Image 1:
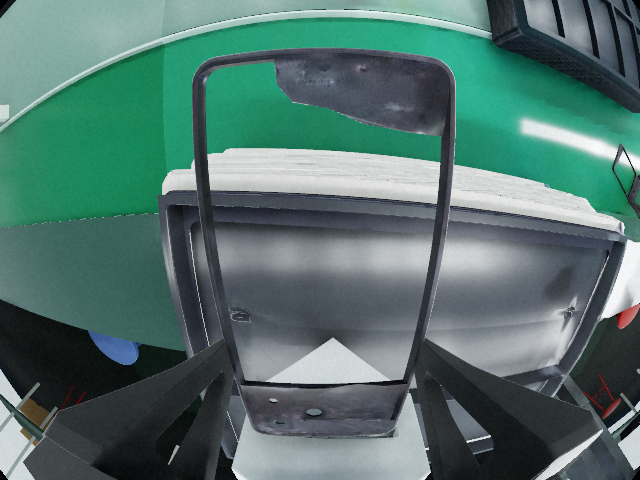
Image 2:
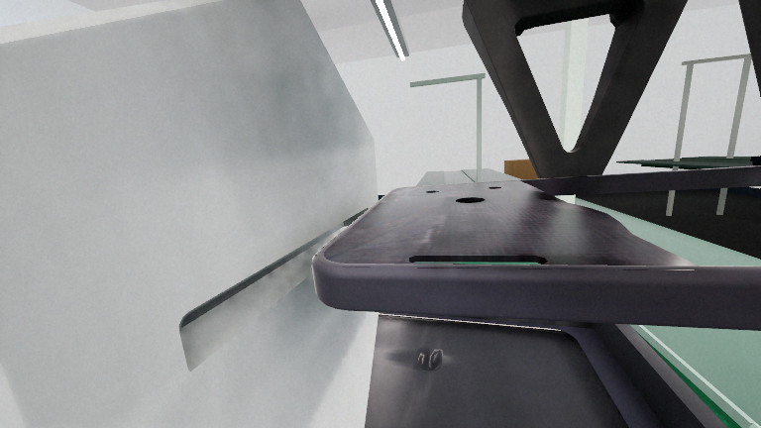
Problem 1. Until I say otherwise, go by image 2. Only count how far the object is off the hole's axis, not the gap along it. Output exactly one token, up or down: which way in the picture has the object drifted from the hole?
up
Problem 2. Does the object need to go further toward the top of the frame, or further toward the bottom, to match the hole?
Further toward the bottom
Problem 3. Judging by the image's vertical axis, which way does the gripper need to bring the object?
Down
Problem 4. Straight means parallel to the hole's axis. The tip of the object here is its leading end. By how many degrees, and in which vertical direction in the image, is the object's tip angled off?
2° down
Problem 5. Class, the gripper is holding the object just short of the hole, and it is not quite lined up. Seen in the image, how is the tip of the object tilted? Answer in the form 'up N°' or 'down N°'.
down 2°
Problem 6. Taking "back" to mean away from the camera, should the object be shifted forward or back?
forward
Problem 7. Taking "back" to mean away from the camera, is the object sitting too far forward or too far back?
too far back
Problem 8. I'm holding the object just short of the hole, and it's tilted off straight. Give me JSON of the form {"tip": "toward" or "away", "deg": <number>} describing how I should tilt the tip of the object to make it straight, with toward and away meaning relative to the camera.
{"tip": "away", "deg": 3}
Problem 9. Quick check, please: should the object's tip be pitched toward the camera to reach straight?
No
